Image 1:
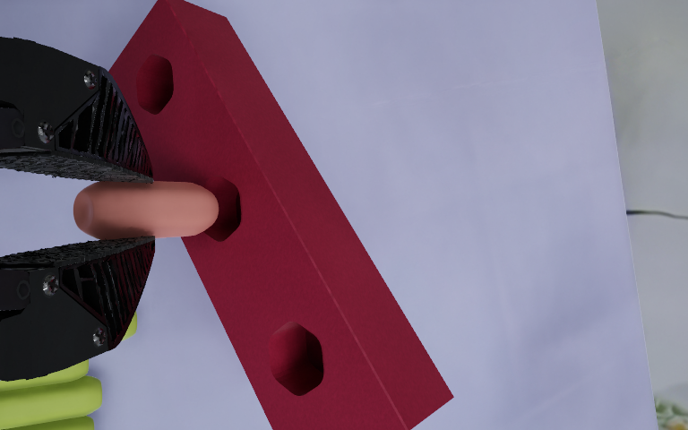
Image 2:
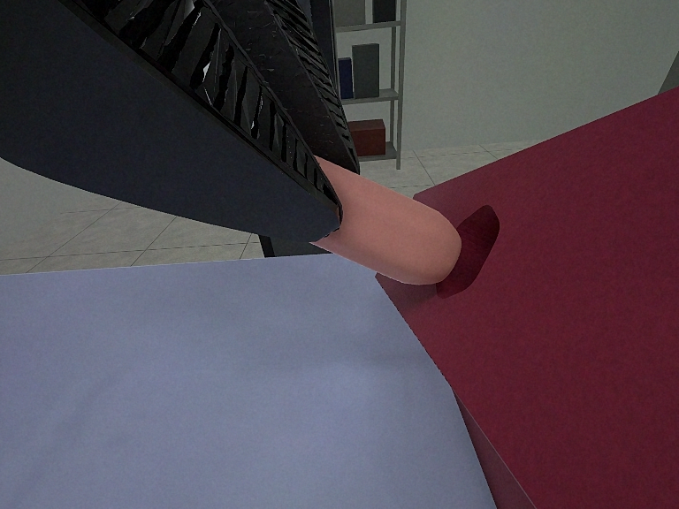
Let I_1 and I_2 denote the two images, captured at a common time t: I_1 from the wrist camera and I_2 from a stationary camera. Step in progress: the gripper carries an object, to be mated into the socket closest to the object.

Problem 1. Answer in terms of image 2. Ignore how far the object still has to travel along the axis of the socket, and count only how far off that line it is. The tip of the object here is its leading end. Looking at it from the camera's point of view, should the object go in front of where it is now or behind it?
front
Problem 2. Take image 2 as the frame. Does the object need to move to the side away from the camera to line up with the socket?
No
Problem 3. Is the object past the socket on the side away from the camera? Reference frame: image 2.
Yes
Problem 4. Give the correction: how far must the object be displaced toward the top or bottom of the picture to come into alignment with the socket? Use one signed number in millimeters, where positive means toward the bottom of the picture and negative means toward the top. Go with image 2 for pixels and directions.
-3.4 mm
